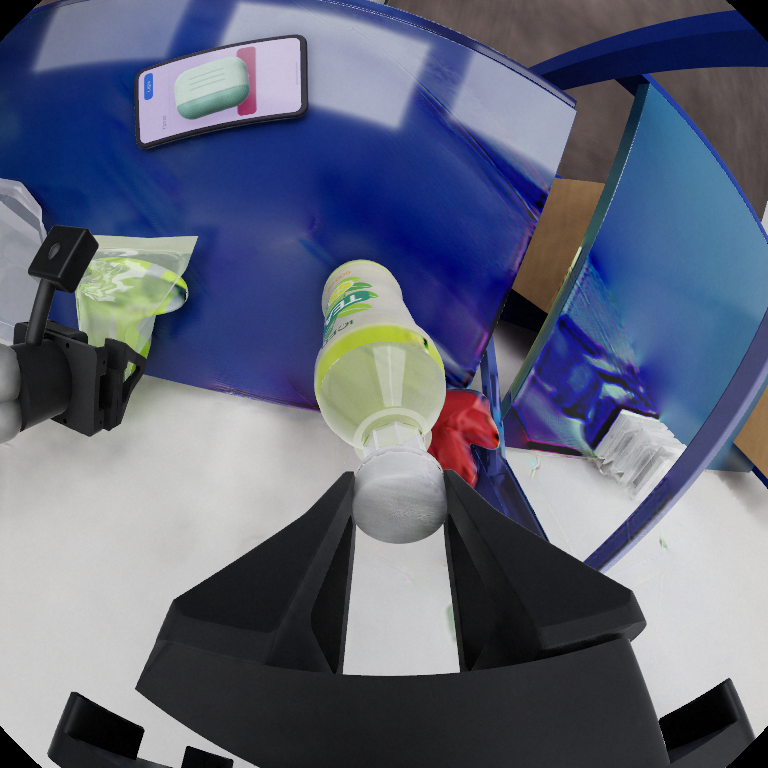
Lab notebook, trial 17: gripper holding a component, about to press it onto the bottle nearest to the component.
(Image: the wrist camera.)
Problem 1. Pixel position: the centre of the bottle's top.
(399, 466)

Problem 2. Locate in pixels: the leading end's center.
(399, 482)

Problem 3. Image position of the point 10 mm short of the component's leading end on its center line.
(399, 501)

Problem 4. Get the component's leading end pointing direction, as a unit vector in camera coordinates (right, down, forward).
[0.03, -0.38, 0.92]

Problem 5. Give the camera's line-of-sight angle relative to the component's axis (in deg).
38

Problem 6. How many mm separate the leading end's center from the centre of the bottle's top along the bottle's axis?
11.0 mm

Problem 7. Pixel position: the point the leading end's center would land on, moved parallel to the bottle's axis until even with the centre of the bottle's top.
(394, 460)

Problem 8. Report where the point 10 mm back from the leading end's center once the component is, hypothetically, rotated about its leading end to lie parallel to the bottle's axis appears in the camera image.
(404, 504)

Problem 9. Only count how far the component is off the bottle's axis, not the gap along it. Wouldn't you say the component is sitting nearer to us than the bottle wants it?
Yes

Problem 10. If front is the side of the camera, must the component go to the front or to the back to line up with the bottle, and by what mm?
To the back, 3.6 mm.

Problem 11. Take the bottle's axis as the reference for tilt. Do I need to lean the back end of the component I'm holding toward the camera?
No.
